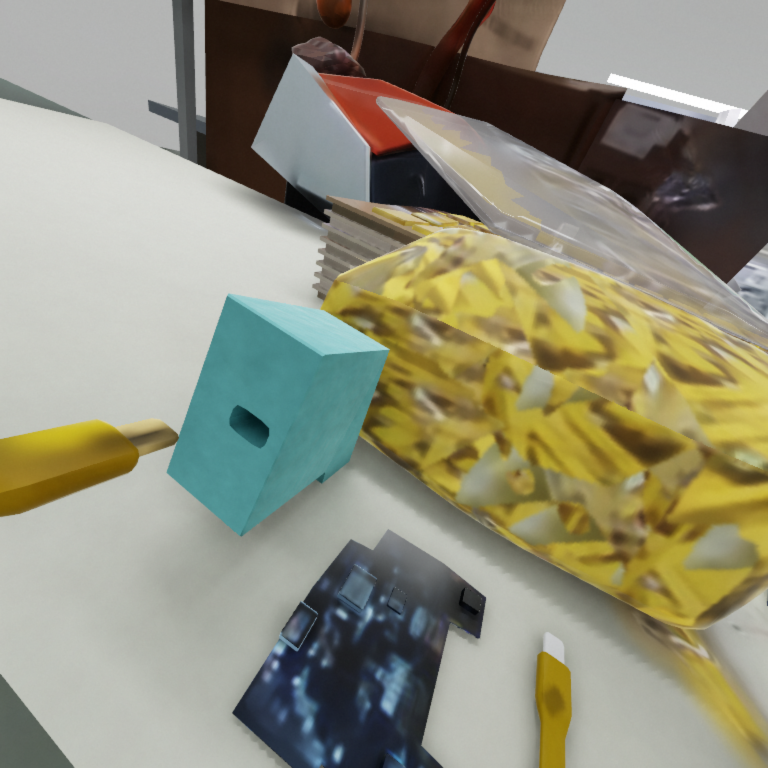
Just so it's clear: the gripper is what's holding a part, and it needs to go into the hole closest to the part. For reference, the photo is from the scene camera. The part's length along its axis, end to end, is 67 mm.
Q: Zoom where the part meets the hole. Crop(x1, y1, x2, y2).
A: crop(0, 250, 430, 680)
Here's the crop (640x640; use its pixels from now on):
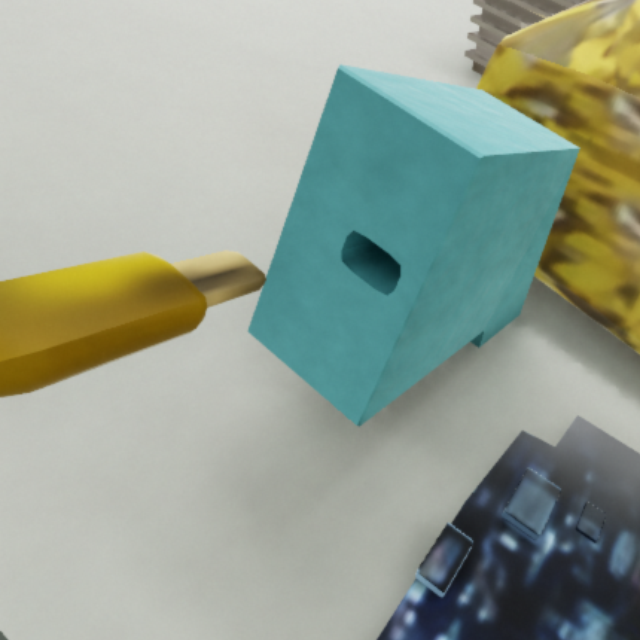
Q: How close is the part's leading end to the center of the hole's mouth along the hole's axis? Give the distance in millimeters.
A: 22.6 mm
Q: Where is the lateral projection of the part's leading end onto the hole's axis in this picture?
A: (226, 312)
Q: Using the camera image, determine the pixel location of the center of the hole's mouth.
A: (370, 263)
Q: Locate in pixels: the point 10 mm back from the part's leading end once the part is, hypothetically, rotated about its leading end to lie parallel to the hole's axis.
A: (142, 297)
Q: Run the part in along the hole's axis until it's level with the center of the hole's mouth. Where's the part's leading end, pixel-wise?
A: (391, 229)
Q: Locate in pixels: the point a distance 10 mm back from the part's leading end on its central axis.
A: (141, 299)
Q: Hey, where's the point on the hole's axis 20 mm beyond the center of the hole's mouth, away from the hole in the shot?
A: (248, 305)
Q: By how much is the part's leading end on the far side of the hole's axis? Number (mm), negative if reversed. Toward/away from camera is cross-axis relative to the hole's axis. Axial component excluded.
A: -6.0
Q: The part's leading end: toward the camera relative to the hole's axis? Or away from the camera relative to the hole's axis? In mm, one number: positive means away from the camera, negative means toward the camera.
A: -6.0
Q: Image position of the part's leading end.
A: (249, 268)
